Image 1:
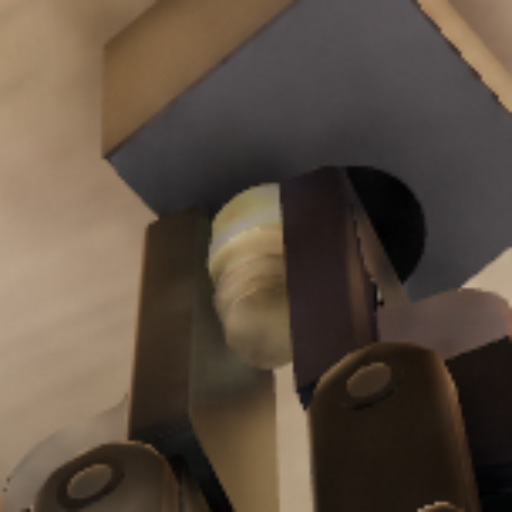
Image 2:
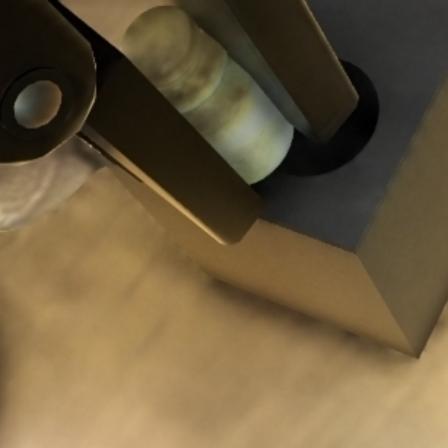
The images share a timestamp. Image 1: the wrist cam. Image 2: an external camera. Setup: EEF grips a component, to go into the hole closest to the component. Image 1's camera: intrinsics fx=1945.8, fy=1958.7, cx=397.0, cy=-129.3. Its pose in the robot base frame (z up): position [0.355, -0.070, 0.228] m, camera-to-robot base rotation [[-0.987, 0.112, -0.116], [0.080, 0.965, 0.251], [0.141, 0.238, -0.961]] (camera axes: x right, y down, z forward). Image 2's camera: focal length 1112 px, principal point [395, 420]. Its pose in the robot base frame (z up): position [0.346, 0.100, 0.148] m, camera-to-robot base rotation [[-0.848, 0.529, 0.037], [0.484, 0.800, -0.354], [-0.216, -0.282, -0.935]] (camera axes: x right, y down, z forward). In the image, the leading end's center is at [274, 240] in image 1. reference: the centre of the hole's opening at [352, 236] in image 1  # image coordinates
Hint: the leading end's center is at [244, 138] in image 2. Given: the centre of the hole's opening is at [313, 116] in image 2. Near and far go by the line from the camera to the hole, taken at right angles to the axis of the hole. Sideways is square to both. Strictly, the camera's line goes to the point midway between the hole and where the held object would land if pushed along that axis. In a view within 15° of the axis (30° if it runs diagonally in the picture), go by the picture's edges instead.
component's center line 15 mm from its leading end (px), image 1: [270, 303]
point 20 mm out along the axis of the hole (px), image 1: [376, 322]
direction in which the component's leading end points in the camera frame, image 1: [-0.03, -0.22, 0.97]
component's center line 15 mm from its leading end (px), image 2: [182, 70]
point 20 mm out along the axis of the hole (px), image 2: [258, 11]
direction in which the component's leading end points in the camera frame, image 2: [0.32, 0.25, 0.92]
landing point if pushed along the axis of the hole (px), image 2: [249, 145]
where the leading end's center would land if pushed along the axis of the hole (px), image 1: [273, 234]

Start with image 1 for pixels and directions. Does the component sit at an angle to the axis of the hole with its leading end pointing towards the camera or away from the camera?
away

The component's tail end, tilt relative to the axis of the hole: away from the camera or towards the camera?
towards

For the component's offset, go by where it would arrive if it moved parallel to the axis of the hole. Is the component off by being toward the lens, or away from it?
Toward the lens, 2.5 mm.

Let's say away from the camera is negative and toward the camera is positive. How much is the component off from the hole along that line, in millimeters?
+2.5 mm

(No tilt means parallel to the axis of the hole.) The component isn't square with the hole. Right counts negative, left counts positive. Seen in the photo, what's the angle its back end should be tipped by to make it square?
-6°

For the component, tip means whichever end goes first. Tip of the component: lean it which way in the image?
Left

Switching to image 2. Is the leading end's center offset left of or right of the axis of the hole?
left

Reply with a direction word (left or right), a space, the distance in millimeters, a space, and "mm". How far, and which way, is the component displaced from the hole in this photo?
left 8.4 mm
